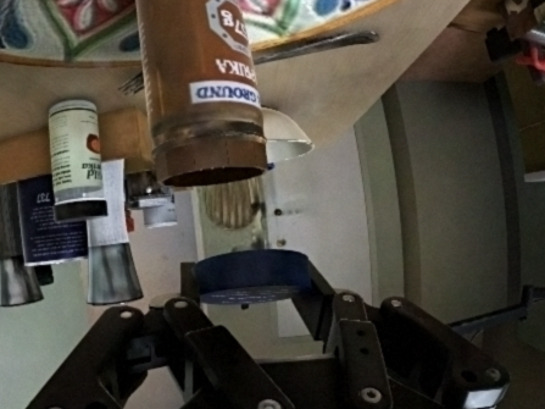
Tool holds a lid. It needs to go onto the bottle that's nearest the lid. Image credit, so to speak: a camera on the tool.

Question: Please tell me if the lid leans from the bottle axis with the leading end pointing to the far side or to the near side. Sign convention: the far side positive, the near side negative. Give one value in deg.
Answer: 19
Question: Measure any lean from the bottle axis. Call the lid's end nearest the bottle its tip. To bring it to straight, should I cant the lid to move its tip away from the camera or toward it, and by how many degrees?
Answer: Tip toward the camera, 19°
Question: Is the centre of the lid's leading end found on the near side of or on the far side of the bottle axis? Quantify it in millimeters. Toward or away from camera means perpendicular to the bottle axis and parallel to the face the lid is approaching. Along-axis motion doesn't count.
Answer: Can't tell exactly from this view: somewhere between 2.0 mm to the far side and 17.0 mm to the far side. A closer look or another angle would help.
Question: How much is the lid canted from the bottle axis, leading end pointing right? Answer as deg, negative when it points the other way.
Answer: 1
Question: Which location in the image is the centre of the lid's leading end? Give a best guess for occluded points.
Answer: (250, 265)
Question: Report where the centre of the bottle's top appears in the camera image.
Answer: (213, 178)
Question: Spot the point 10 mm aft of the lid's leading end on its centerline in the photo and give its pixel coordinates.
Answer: (252, 288)
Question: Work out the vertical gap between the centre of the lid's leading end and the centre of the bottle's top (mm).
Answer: 37.3
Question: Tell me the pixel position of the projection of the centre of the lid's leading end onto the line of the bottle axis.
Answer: (223, 271)
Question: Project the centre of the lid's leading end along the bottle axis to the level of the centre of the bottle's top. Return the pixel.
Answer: (240, 179)
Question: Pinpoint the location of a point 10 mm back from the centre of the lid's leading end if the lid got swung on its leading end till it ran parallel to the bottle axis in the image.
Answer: (252, 288)
